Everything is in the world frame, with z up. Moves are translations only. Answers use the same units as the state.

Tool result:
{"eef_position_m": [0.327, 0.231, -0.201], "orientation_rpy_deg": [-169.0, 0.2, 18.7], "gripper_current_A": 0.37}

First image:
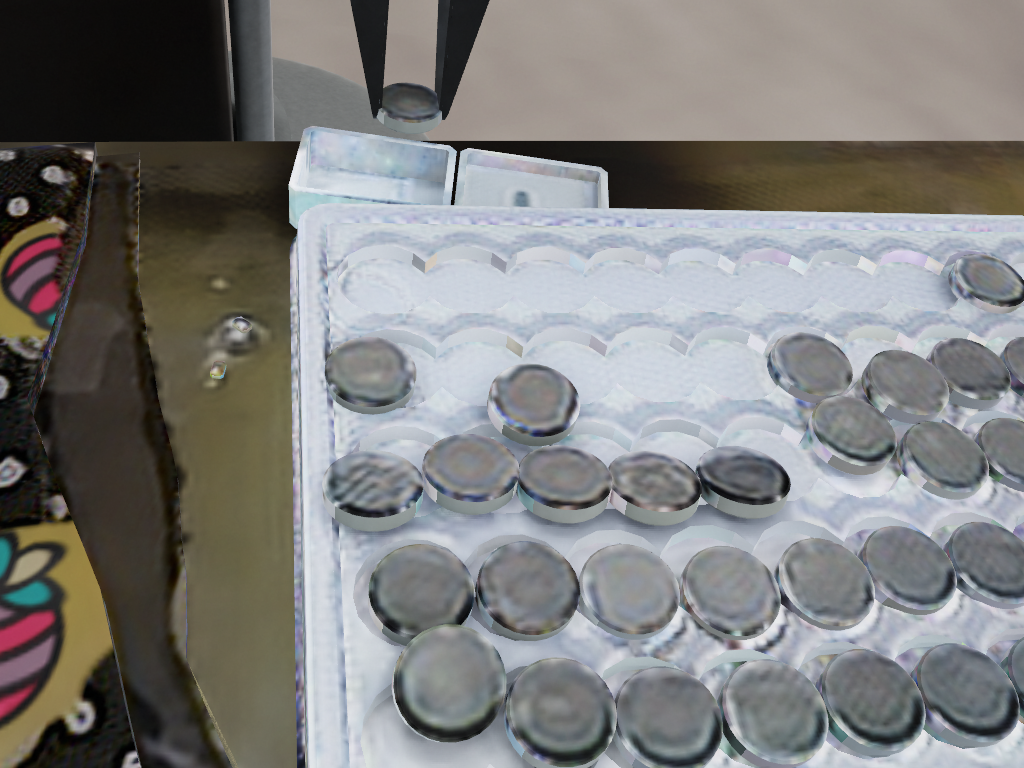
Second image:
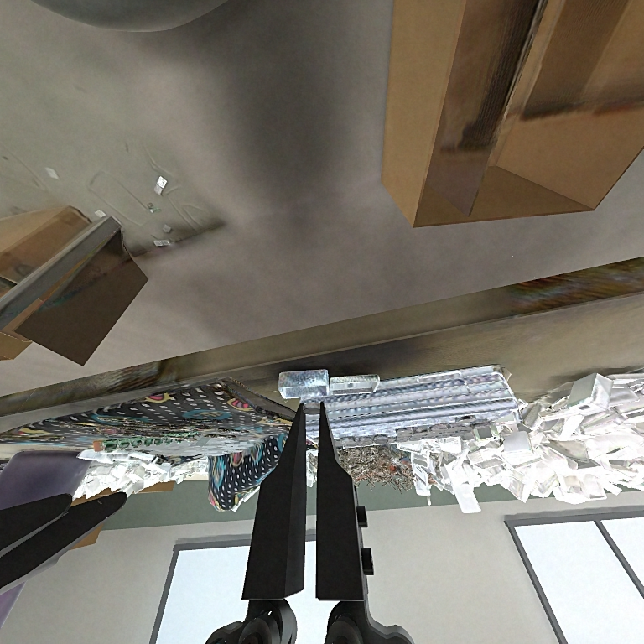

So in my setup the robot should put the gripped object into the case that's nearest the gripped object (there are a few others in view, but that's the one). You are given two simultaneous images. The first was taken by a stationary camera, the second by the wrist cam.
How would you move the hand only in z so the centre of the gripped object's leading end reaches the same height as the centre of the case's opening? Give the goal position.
[0.327, 0.231, -0.210]
